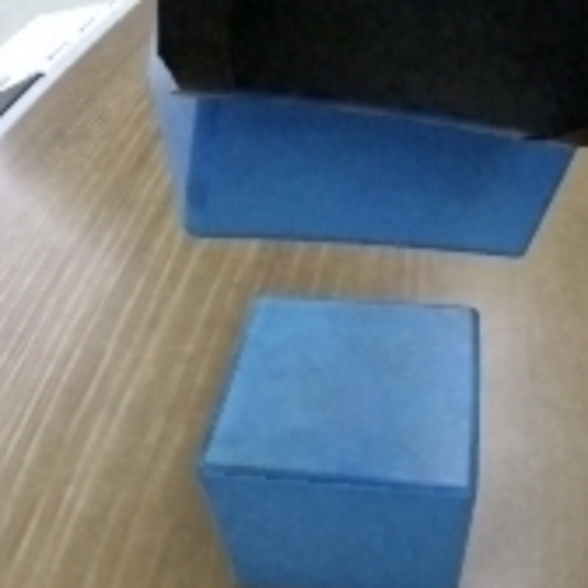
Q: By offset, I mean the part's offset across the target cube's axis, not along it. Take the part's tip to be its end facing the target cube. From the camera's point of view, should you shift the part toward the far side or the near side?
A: The far side

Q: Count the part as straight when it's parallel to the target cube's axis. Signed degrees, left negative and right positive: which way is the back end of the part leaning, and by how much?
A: +19°

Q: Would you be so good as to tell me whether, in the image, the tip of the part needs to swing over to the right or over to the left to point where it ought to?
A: It needs to swing 19° over to the right.

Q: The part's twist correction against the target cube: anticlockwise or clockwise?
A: The twist correction is clockwise.

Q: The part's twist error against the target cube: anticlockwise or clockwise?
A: The twist error is anticlockwise.
